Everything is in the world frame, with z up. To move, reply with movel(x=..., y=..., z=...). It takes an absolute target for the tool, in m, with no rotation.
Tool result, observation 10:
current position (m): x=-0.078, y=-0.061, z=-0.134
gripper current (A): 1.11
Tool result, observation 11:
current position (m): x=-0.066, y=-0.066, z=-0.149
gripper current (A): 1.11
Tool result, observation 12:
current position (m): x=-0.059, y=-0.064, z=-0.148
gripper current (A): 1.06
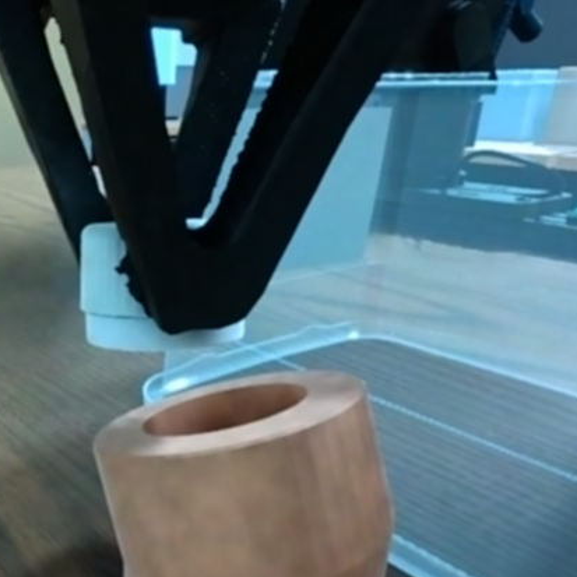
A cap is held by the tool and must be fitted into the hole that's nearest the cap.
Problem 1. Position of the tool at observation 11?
x=-0.066, y=-0.066, z=-0.149
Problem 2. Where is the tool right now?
x=-0.059, y=-0.064, z=-0.148
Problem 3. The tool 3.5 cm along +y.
movel(x=-0.059, y=-0.029, z=-0.148)
